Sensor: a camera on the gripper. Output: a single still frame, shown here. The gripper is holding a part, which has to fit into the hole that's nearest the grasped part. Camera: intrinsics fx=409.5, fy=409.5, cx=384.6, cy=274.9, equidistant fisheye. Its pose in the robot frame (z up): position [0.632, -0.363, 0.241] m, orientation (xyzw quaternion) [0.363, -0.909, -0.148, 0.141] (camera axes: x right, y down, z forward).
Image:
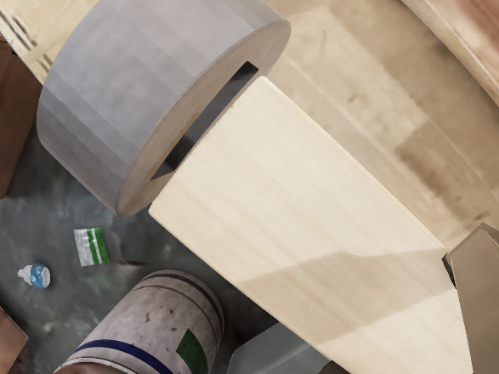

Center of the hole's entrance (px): [205, 120]
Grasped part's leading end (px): [208, 143]
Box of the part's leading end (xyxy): [144, 72, 266, 212]
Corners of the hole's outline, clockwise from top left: [247, 60], [259, 69], [174, 170], [149, 181]
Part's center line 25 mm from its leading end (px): [272, 199]
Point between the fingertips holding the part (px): [403, 307]
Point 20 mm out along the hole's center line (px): [247, 158]
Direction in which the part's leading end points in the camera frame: [-0.70, -0.62, -0.35]
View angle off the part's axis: 80°
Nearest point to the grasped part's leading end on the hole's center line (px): [225, 138]
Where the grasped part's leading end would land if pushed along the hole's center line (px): [183, 121]
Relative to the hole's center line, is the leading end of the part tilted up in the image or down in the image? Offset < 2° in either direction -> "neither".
neither
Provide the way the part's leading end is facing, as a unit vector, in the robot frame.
[1.00, 0.00, -0.01]
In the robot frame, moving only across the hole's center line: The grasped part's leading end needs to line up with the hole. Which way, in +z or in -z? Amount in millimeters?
23 mm -z
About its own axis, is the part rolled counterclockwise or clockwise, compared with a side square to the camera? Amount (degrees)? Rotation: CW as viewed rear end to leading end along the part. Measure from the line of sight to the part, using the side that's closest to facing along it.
6° counterclockwise
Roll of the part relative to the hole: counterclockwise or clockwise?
Clockwise
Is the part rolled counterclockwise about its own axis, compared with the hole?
No
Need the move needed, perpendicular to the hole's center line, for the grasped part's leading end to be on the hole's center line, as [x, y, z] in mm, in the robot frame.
[0.0, 0.0, -22.6]
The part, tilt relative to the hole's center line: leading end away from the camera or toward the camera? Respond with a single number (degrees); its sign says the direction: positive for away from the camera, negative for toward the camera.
1
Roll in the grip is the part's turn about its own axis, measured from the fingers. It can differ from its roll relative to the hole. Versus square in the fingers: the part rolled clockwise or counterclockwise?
Clockwise
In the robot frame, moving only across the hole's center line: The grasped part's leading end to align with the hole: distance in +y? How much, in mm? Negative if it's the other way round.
0
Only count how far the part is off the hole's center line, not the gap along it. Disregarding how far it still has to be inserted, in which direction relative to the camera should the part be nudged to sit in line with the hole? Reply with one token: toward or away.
away
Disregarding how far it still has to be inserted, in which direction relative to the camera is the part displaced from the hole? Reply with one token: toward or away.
toward
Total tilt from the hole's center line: 1°
